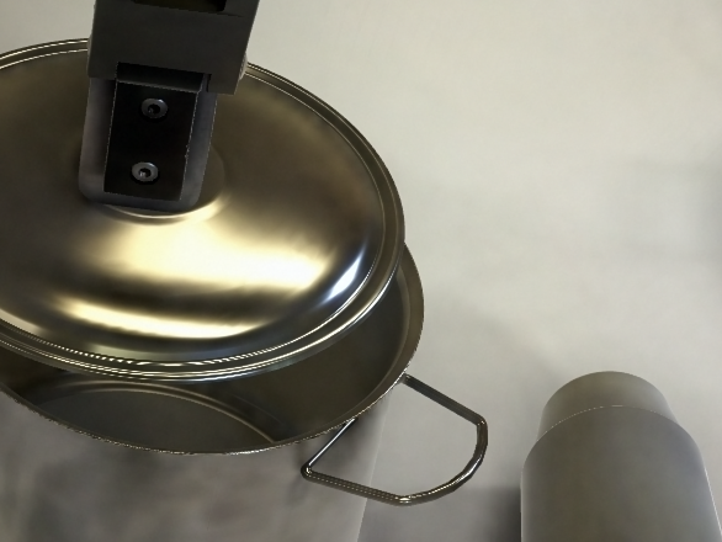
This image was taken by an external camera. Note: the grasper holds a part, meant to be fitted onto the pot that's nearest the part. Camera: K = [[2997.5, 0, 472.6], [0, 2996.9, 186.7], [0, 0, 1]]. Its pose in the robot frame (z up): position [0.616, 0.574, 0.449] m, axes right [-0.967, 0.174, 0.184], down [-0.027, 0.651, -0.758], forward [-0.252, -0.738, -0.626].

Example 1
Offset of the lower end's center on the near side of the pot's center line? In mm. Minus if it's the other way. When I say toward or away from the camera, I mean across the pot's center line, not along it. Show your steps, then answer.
Lower end at (144,201), pot at (178,276)
Gap along the axis ≈ 22.0 mm
Pushed straight on, it lands at (131,289)
Its miss has a component of 20.6 px to the near side
Scale that way ≈ 3.51 px/mm
Offset = 20.6 / 3.51 = 5.9 mm
Final answer: 5.9
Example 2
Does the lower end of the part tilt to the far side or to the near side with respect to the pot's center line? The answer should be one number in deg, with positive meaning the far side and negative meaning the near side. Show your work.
If it were straight, the part would be seen about 50° from end-on
It's seen about 50° from end-on
Its top leans 50 - 50 = 0°
Final answer: 0
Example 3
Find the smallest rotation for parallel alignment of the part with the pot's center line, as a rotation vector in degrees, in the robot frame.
[-1, 0, 0]
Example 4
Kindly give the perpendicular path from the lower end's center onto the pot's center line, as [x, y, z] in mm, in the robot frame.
[-9.4, -4.1, 0.0]
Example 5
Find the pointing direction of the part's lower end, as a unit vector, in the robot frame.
[-0.01, 0.01, -1.00]
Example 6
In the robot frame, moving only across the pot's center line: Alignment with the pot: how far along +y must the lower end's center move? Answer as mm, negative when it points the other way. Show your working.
Move right ≈ 8.4 mm, along [-0.98, 0.20, 0.00]
Move to the far side ≈ 5.9 mm, along [-0.20, -0.98, 0.00]
y: 8.4 × 0.2 + 5.9 × -0.98 = -4.1 mm
Final answer: -4.1
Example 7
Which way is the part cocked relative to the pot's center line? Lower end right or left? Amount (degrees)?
1 degree right
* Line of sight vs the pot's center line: 48 degrees
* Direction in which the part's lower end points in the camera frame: [-0.18, 0.76, 0.62]
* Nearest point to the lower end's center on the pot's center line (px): (192,188)
